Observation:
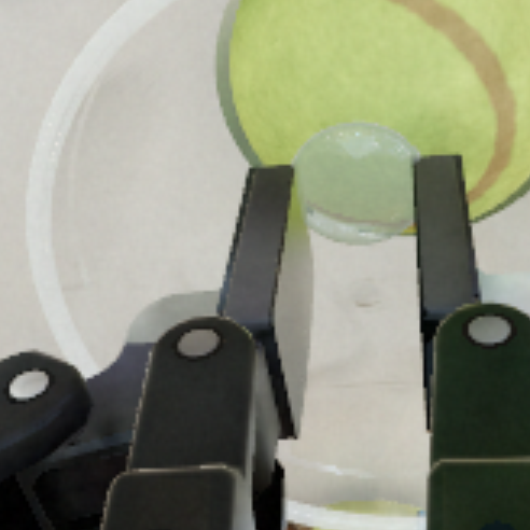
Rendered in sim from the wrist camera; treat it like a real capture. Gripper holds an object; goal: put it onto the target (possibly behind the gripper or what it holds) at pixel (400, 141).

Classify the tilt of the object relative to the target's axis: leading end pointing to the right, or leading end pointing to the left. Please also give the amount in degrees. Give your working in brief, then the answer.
Leading end at (358, 173)
10 mm back along its center line: (357, 214)
If it were straight, that would be at (355, 209)
The difference has a component of 2.5 px to the right
At about 7.1 px/mm, that's 2.5 / 7.1 = 0.4 mm
Its back end leans asin(0.4 / 10) = 2° that way, so its leading end points to the left
Answer: 2° left
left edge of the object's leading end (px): (291, 171)
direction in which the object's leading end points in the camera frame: [0.02, -0.57, 0.82]
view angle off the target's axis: 28°
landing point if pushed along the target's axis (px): (361, 140)
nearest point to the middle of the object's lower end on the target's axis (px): (399, 175)
